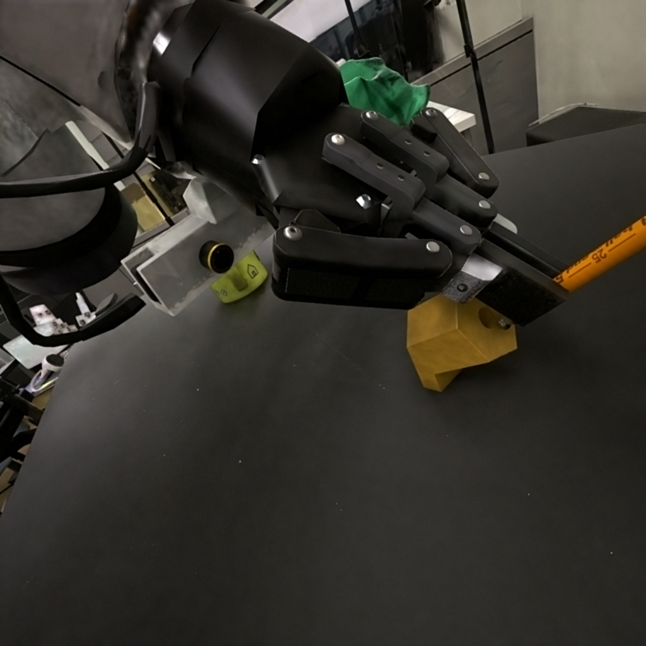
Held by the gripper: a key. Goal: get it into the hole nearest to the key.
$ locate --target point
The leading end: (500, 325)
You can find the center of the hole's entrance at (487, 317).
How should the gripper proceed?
Swing the key's rear end 12° down in the image and 7° away from the camera, pivoting on its leading end. Shift the key 5.5 mm up in the image and 3.0 mm towards the camera. Then guide it straight in.
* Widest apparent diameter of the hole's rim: 24 px
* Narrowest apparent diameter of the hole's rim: 15 px
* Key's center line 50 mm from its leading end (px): (606, 256)
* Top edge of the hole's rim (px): (482, 306)
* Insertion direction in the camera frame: [-0.39, 0.30, 0.87]
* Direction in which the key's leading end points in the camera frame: [-0.21, 0.46, 0.86]
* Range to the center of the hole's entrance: 16.6 cm
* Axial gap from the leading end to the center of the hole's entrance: 2.5 mm
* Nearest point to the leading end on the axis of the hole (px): (491, 315)
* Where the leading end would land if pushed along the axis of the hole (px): (495, 326)
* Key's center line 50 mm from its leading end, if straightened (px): (635, 280)
